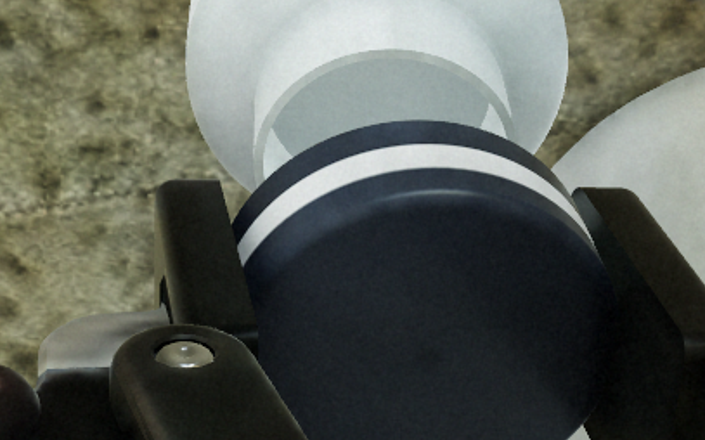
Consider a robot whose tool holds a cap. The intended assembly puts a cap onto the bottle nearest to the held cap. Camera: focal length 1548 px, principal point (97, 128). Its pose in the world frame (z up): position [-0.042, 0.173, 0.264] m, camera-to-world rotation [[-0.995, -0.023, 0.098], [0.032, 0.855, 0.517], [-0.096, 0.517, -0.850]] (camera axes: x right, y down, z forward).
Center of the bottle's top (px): (385, 163)
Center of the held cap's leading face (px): (399, 276)
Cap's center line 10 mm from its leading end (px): (415, 333)
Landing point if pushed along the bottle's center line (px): (386, 163)
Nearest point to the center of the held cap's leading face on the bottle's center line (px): (398, 277)
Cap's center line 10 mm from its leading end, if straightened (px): (406, 335)
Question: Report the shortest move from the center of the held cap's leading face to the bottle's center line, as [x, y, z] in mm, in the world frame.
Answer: [0.1, 0.1, 0.0]
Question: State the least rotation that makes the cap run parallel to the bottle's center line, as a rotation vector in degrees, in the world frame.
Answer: [-1, 5, 0]
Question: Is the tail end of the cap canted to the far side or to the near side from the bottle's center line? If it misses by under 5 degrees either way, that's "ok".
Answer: ok
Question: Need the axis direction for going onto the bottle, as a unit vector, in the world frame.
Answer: [0.00, 0.00, -1.00]
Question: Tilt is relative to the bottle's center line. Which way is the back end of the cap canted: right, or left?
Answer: It's canted right.
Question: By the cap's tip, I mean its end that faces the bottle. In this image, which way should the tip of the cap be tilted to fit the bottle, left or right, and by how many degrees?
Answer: Right, 5 degrees
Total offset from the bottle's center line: 0 mm
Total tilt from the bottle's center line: 5 degrees
